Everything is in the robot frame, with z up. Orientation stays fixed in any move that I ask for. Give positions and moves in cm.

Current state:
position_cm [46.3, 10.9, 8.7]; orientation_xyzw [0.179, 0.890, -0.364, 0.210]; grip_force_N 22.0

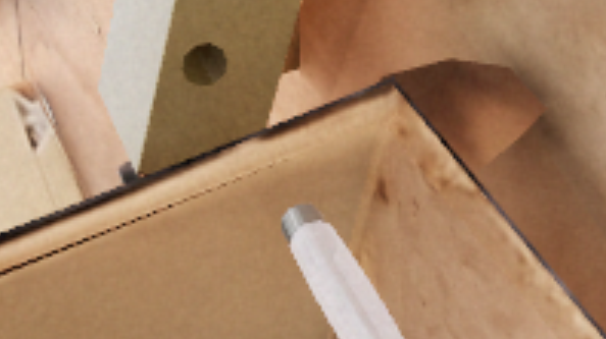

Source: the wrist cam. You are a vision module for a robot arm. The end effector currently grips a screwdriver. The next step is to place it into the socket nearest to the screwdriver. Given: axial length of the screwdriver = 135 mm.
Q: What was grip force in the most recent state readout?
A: 22.0 N
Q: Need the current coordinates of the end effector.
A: [46.3, 10.9, 8.7]
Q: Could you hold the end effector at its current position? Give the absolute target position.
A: [46.3, 10.9, 8.7]
